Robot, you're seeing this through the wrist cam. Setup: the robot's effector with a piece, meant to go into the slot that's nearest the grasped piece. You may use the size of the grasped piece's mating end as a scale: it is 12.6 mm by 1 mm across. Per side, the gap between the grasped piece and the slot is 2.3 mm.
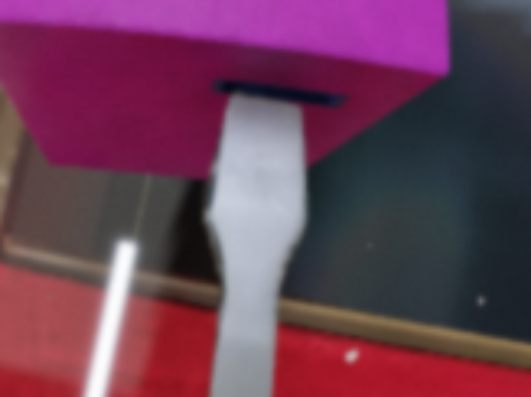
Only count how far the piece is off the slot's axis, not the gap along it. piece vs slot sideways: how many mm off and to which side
2.0 mm, left
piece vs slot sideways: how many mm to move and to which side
2.0 mm, right
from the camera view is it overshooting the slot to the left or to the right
to the left
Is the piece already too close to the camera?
Yes
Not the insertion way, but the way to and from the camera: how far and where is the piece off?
6.5 mm too close to the camera
